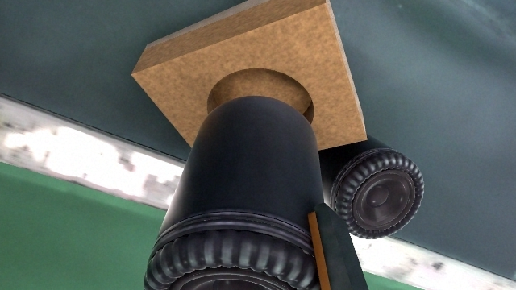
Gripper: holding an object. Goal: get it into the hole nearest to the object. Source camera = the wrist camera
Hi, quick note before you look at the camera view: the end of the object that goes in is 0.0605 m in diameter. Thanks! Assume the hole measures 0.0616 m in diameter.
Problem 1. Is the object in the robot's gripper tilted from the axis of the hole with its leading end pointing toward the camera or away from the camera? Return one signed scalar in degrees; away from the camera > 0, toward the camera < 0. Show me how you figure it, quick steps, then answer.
If it were straight, the object would be seen about 48° from end-on
It's seen about 37° from end-on
Its tail end leans 48 - 37 = 11° toward the camera, so its leading end points away from the camera
So: 11
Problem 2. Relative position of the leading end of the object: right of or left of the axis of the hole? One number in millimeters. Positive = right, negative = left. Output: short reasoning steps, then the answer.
Leading end at x=257, y=144, hole at x=259, y=112
Gap along the axis ≈ 28.7 mm
Pushed straight in, it lands at x=261, y=107
Its miss has a component of 0.9 px right
Scale that way ≈ 1.75 px/mm
Offset = 0.9 / 1.75 = 0.5 mm
So: 0.5
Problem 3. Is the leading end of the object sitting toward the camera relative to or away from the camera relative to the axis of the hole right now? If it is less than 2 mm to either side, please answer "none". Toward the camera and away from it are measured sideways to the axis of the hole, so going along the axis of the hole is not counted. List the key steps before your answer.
Leading end at x=257, y=144, hole at x=259, y=112
Gap along the axis ≈ 28.7 mm
Pushed straight in, it lands at x=261, y=107
Its miss has a component of 5.9 px toward the camera
Scale that way ≈ 1.3 px/mm
Offset = 5.9 / 1.3 = 4.5 mm
So: Toward
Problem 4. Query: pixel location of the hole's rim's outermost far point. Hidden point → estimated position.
x=256, y=148
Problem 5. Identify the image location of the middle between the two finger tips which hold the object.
x=241, y=248
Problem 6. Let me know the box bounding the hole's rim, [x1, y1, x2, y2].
[206, 68, 313, 148]
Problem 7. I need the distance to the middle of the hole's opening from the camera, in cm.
20.2 cm
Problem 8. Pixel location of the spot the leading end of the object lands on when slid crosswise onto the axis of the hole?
x=255, y=150
